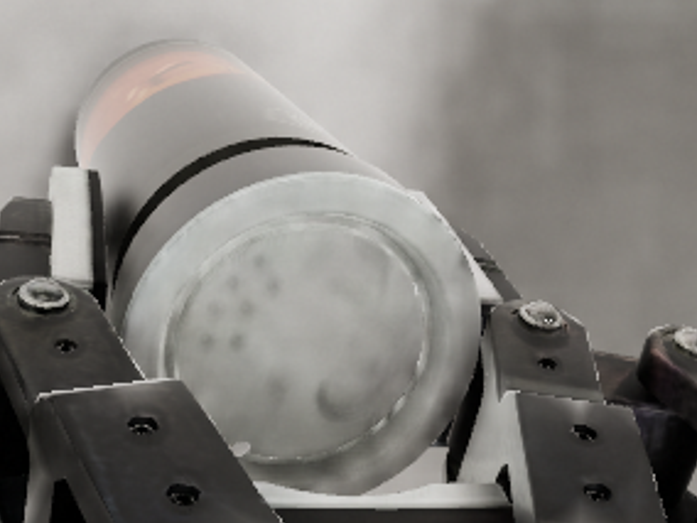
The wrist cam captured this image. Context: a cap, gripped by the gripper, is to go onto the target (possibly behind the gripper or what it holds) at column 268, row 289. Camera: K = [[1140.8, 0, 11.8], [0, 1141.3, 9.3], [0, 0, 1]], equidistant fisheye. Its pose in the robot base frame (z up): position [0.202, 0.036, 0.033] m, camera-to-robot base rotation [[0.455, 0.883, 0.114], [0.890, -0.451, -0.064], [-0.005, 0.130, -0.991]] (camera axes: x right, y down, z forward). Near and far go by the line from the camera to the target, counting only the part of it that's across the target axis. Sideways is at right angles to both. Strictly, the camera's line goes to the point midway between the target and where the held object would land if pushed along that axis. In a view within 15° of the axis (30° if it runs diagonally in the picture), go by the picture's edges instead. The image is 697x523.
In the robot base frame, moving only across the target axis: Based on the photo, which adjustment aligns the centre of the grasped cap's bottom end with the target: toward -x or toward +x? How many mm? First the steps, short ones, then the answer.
Move to the right ≈ -0.1 mm, along [-0.07, 1.00, 0.00]
Move further from the camera ≈ 2.1 mm, along [1.00, 0.07, 0.00]
x: -0.1 × -0.07 + 2.1 × 1.0 = 2.1 mm
=> +x, 2.1 mm
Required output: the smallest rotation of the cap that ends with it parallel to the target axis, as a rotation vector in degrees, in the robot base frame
[-1, 1, 0]
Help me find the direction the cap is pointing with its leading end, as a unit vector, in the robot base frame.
[0.01, 0.01, -1.00]
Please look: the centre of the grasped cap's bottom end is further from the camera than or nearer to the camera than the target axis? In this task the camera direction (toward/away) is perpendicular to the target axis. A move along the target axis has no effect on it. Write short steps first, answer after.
Leading end at [282, 312], target at [268, 289]
Gap along the axis ≈ 11.8 mm
Pushed straight on, it lands at [262, 276]
Its miss has a component of 14.7 px nearer to the camera
Scale that way ≈ 7.06 px/mm
Offset = 14.7 / 7.06 = 2.1 mm
=> Nearer
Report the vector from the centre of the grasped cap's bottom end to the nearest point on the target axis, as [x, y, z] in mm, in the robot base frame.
[2.1, 0.0, 0.0]
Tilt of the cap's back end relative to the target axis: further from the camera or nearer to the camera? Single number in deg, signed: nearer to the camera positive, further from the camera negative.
1
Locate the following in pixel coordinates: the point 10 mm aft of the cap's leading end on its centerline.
[301, 346]
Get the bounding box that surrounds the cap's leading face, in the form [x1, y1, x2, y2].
[111, 146, 444, 460]
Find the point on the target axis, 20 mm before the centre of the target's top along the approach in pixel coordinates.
[305, 354]
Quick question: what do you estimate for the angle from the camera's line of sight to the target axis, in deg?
25°
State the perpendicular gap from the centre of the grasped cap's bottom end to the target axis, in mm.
2.1 mm
